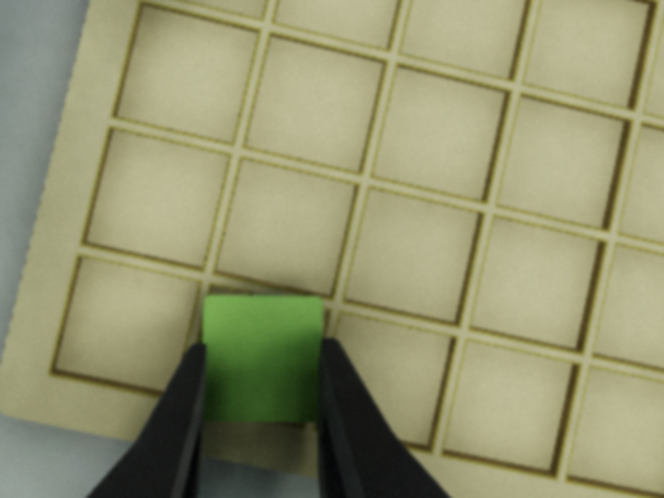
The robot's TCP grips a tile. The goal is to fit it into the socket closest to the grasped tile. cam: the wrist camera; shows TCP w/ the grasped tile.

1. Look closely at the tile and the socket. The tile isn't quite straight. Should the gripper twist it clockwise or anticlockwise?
clockwise
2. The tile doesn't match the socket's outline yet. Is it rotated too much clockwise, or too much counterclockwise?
It's rotated too much counterclockwise.
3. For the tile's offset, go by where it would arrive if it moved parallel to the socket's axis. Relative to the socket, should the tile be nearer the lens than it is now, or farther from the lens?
Farther
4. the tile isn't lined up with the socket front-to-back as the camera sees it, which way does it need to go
back, away from the camera
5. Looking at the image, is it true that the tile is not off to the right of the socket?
No
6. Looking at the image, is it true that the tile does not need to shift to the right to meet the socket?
Yes
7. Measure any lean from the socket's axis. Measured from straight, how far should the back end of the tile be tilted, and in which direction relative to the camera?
9.7°, away from the camera
